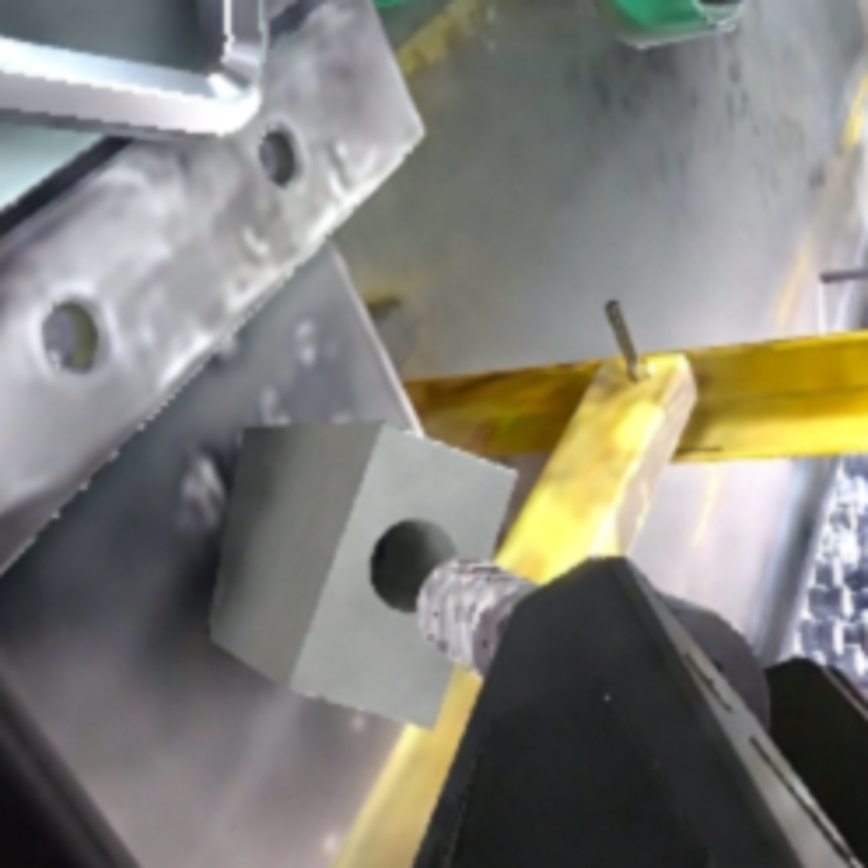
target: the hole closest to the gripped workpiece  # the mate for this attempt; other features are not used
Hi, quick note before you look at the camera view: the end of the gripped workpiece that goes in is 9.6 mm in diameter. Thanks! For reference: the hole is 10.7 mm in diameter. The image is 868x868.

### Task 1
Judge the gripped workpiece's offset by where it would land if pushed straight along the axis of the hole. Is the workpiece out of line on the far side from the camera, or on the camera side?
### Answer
On the camera side, 2.5 mm.

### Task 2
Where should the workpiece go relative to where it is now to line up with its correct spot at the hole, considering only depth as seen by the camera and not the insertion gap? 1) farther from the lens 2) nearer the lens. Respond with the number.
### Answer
1
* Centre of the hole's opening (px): [414, 565]

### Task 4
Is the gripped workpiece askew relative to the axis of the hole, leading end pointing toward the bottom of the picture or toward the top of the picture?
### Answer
Up

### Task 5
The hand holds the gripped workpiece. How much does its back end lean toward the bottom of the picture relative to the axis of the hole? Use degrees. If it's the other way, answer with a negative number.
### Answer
+4
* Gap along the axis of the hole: 22.4 mm
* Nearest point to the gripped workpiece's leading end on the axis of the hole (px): [490, 584]
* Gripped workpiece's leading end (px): [460, 604]
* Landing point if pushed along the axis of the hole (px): [387, 582]
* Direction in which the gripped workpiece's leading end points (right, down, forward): [-0.41, 0.04, 0.91]
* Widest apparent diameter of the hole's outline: 96 px
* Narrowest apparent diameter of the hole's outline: 86 px

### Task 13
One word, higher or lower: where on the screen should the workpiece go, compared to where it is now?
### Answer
higher

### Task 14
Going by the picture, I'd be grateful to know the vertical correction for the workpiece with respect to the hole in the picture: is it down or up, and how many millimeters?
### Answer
Up, 2.6 mm
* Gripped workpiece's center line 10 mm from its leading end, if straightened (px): [501, 616]
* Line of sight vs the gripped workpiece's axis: 21°
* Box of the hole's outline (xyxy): [369, 518, 457, 613]
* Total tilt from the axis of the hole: 5°
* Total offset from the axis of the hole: 3.6 mm
